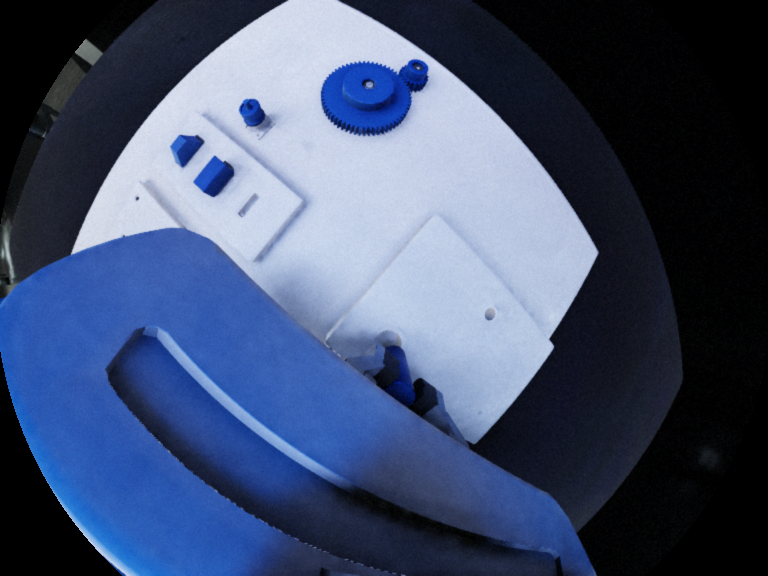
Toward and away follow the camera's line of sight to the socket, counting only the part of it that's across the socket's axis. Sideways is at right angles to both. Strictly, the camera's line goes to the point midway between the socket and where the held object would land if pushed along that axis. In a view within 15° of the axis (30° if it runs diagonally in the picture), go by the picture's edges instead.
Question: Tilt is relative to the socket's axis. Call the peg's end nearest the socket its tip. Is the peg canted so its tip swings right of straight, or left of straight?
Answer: Right
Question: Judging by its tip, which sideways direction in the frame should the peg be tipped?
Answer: Left
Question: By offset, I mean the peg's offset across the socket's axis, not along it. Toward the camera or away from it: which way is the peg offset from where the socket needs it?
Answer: Away
